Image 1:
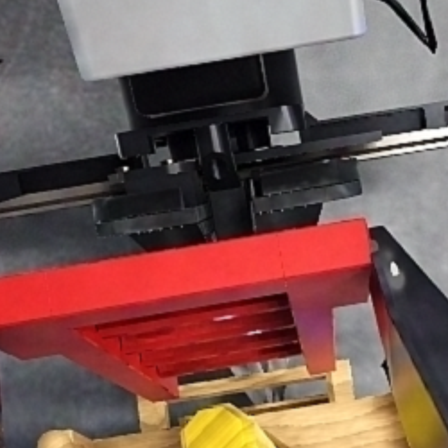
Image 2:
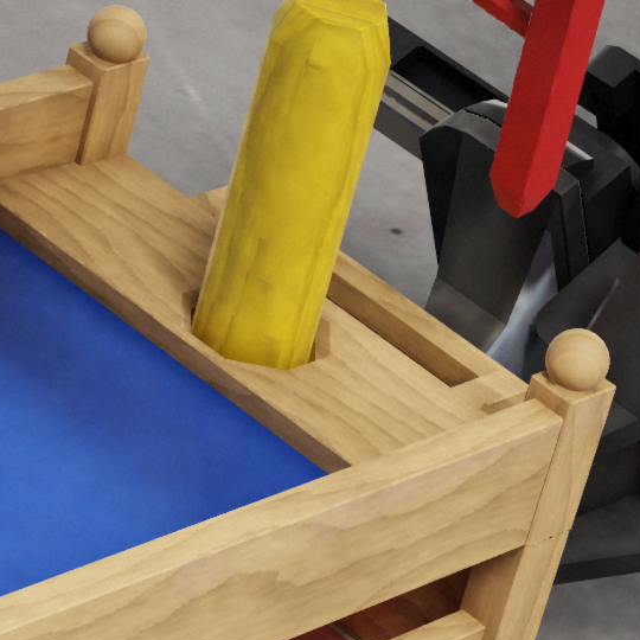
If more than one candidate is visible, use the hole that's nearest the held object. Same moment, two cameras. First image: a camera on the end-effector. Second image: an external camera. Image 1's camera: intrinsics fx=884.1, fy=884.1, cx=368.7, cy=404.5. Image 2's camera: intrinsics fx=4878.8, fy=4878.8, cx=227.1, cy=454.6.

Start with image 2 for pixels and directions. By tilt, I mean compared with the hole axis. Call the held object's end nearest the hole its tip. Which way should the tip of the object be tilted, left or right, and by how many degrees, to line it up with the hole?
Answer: Left, 2 degrees
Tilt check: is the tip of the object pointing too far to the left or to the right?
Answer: right
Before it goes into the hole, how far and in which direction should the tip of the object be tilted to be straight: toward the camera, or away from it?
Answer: 7° toward the camera
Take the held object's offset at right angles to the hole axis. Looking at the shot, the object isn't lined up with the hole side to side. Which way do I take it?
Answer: Left
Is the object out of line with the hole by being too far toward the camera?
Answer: Yes
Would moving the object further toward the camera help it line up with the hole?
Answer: No
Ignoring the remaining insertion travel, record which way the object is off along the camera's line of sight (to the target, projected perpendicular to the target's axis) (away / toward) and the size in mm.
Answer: Toward, 4.2 mm
